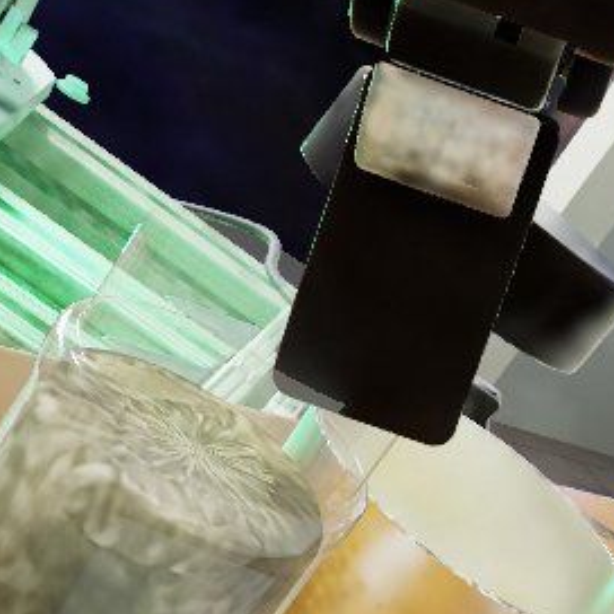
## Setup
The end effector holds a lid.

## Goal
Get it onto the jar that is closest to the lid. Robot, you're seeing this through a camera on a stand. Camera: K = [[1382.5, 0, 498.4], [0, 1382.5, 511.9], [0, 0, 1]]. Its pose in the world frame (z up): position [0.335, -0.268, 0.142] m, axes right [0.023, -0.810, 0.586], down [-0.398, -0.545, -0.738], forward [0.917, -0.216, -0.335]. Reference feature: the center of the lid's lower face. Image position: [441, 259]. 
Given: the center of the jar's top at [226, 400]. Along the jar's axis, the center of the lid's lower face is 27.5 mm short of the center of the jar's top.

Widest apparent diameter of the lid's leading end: 355 px
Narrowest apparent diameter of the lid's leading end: 49 px
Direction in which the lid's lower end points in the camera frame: [-0.63, 0.73, 0.25]
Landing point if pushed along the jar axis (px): [325, 422]

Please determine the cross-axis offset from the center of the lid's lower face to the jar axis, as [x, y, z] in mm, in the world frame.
[-12.9, 12.6, 0.0]

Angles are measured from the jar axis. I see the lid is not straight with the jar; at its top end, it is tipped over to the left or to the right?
It is tipped to the right.

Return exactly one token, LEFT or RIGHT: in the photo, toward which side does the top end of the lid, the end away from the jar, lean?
RIGHT

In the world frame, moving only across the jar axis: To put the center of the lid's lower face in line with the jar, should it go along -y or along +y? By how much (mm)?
13 mm +y

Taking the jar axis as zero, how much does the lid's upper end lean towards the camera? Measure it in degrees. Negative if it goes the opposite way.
-5

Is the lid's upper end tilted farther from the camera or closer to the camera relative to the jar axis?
Farther

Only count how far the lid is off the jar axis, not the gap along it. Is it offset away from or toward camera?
Away

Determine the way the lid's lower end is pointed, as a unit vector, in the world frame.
[-0.08, 0.06, -1.00]
